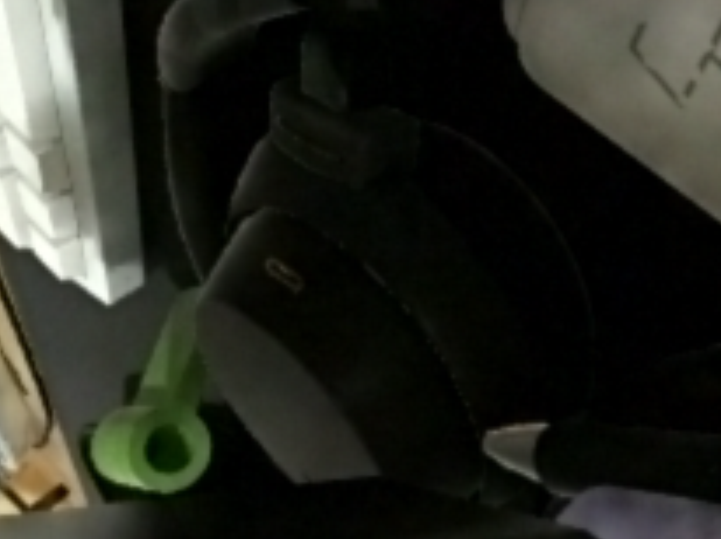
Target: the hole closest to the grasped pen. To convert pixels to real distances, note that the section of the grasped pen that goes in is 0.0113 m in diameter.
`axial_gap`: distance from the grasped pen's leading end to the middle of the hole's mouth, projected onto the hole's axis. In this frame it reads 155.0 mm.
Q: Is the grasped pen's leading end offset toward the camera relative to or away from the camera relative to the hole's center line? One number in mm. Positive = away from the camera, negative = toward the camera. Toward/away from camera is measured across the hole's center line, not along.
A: 0
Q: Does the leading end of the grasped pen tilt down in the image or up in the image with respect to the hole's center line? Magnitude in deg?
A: up, 4°
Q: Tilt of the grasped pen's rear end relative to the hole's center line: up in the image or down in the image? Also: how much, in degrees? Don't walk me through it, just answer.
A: down, 4°
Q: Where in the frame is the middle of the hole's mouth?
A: x=170, y=448
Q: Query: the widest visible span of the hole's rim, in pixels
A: 53 px
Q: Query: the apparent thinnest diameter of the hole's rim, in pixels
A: 49 px
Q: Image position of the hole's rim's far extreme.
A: x=195, y=450
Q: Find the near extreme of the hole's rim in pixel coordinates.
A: x=144, y=447
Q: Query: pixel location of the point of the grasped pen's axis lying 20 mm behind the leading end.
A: x=572, y=456
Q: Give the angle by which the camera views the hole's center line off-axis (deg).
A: 19°
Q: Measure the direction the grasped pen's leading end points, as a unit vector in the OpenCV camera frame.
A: [-0.58, 0.04, 0.81]
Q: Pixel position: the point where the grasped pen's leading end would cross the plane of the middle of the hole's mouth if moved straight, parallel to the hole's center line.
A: x=174, y=426
